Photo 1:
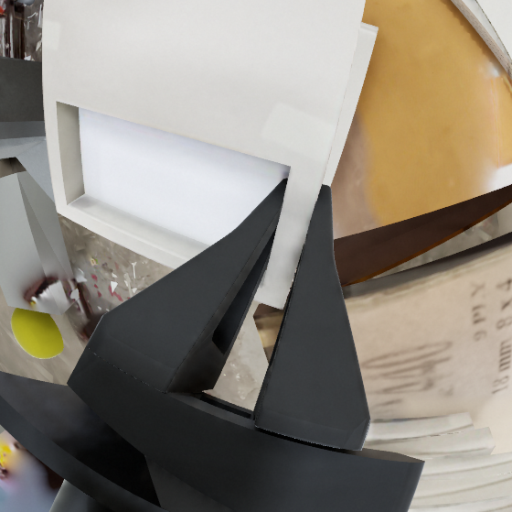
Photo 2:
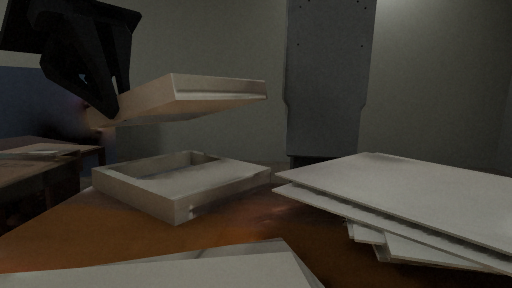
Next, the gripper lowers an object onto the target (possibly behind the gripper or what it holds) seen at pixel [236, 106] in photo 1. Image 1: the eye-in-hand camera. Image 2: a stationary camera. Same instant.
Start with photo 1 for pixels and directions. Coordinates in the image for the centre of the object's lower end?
[176, 113]

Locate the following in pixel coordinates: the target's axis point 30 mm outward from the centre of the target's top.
[215, 102]

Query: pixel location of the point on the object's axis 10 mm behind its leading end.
[162, 120]

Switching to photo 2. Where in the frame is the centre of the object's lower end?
[183, 113]

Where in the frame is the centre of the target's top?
[184, 167]

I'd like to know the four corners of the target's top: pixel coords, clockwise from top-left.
[90, 168], [190, 149], [271, 167], [174, 201]

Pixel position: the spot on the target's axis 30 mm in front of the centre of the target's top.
[184, 137]

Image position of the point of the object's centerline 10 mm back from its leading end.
[181, 102]

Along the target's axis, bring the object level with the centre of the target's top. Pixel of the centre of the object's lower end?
[184, 165]

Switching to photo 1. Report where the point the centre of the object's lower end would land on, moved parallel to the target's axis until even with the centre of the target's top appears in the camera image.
[222, 116]

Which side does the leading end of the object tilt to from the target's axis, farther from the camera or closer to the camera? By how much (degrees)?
2 degrees closer

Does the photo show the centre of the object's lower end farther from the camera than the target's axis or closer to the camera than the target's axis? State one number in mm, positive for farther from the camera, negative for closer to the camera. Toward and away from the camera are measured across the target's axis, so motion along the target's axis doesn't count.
6.8

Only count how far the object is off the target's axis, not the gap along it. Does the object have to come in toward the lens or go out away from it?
in

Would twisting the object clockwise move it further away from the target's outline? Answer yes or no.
No

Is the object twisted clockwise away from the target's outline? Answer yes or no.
No

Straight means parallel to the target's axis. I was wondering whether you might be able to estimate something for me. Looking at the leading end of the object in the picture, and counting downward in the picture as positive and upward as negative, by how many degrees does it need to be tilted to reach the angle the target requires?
+15°

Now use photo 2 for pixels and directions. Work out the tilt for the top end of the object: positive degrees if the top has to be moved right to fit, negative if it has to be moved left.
+10°

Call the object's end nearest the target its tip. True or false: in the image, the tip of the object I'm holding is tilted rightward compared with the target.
True
